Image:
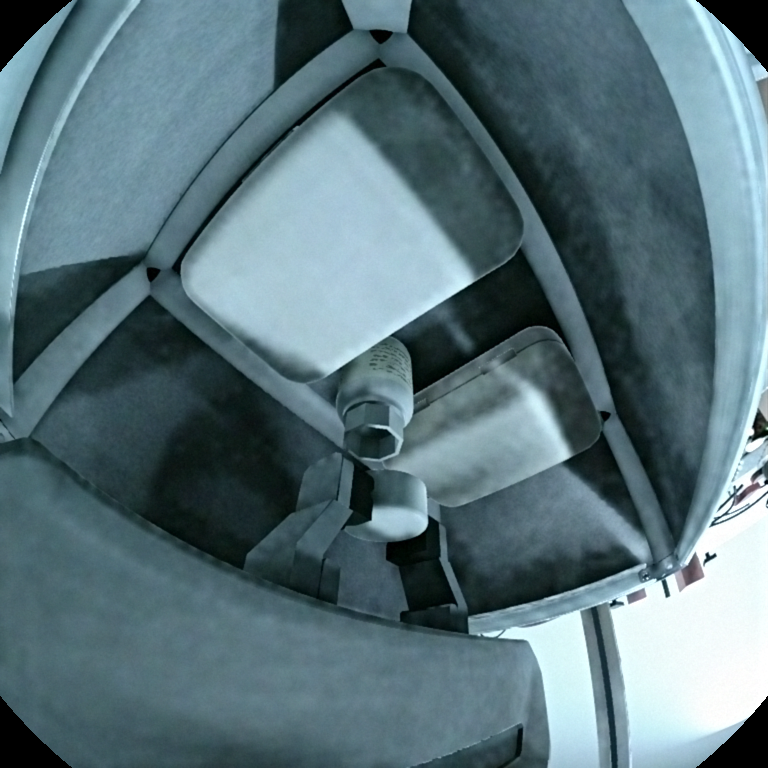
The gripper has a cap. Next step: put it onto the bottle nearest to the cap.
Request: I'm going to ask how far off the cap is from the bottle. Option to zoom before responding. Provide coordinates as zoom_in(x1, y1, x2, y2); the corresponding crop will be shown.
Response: zoom_in(300, 410, 450, 560)
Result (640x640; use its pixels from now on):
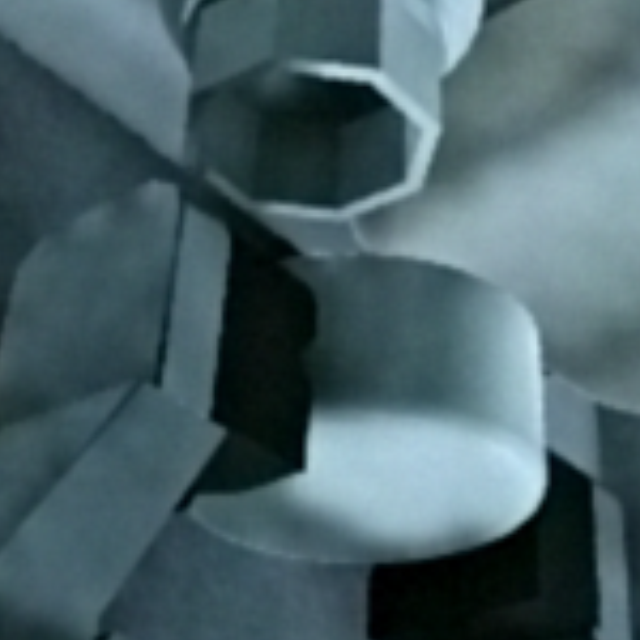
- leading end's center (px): (359, 346)
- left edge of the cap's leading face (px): (182, 337)
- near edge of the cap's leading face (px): (367, 249)
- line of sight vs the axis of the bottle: 52°
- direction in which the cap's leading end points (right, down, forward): [0.02, -0.67, 0.74]
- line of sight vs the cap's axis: 60°
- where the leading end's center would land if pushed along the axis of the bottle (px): (365, 157)
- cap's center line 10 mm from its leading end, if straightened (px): (356, 453)
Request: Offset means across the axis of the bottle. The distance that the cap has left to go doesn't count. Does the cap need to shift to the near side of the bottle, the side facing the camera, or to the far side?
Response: near
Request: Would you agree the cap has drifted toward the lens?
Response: No
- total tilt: 0°
